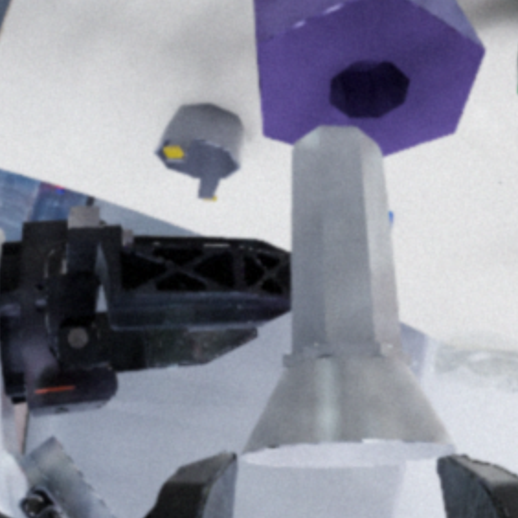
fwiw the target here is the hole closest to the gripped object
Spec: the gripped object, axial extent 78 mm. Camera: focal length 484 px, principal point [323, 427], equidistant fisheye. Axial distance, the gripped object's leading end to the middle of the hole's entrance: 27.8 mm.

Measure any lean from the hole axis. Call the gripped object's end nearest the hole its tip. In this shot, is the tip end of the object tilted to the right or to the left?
It's tilted to the right.
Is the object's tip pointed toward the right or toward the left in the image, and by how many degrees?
Toward the right, 5°
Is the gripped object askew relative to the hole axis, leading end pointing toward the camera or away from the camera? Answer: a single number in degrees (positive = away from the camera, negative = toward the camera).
0
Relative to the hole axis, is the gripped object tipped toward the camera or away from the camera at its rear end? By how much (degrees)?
0°
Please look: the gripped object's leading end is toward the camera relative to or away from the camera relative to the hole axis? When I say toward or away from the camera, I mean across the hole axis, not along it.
toward
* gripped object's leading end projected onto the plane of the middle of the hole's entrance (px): [323, 88]
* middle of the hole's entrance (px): [369, 90]
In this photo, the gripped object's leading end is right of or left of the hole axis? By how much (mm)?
left, 13.0 mm
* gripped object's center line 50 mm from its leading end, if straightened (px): [364, 323]
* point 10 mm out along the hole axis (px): [375, 111]
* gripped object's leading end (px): [335, 152]
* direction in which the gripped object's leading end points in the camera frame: [-0.03, -0.99, 0.17]
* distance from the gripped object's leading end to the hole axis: 13.8 mm
